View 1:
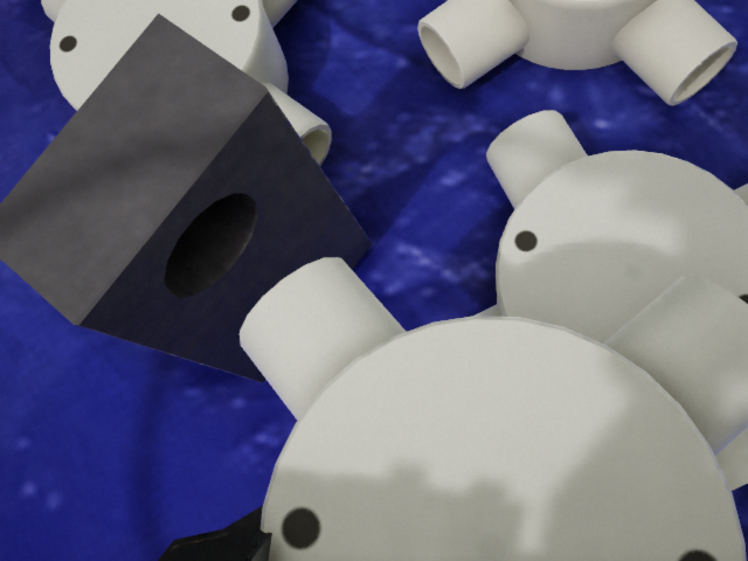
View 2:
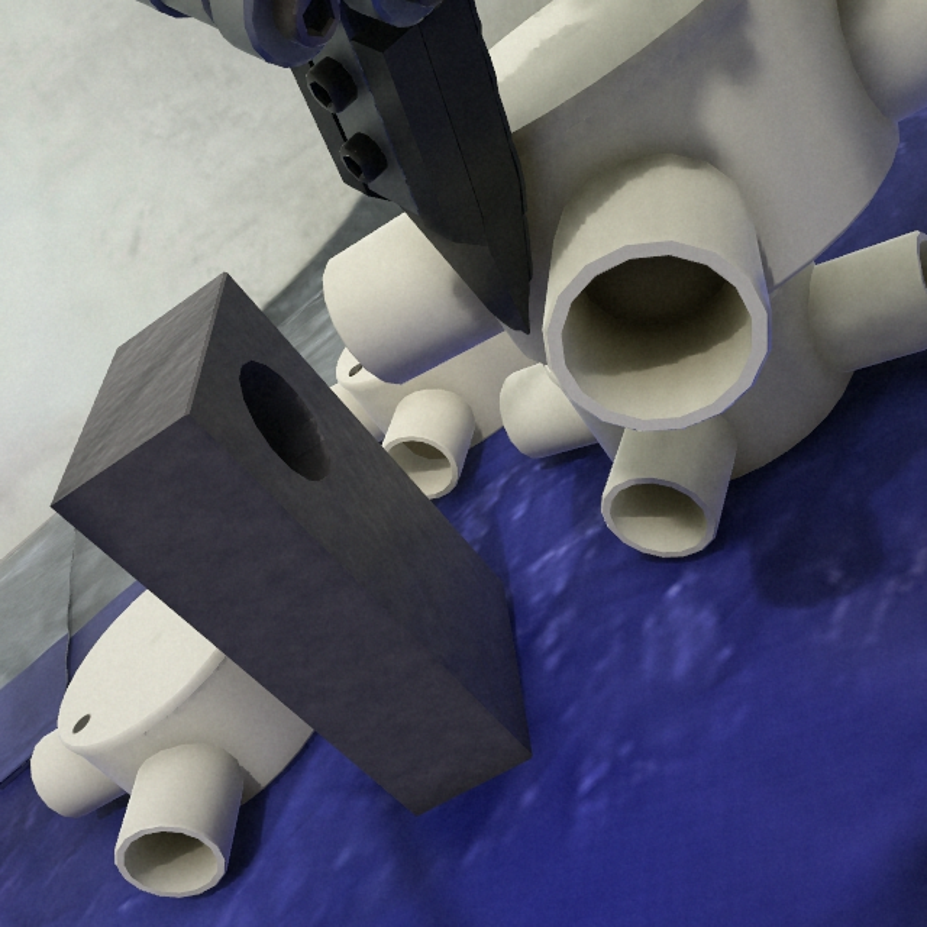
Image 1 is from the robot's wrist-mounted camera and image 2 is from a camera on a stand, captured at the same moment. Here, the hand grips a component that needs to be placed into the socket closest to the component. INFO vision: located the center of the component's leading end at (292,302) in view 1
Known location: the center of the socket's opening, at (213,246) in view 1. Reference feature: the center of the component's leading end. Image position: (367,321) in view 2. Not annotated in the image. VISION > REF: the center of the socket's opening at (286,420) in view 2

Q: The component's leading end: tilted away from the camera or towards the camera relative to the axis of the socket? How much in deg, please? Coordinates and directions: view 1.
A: away, 1°
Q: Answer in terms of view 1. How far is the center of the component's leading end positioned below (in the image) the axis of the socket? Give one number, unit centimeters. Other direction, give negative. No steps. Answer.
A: -0.1
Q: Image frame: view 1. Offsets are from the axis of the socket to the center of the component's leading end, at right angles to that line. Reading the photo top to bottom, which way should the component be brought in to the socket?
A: Toward the bottom
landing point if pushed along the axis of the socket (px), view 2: (262,391)
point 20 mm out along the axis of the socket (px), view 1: (285,303)
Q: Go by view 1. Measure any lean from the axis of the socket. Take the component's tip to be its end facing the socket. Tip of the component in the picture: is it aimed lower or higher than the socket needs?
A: higher
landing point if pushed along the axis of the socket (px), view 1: (203,231)
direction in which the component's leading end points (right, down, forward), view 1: [-0.63, -0.72, 0.31]
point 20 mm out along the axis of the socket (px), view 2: (375,363)
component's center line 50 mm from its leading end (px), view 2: (622,175)
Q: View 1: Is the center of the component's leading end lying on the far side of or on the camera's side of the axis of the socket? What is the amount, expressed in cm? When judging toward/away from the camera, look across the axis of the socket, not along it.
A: camera's side, 0.7 cm
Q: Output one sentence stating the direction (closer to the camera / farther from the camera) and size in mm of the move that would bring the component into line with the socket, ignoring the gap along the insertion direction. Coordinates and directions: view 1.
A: Move it 7 mm farther from the camera.
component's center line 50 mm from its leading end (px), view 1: (472,520)
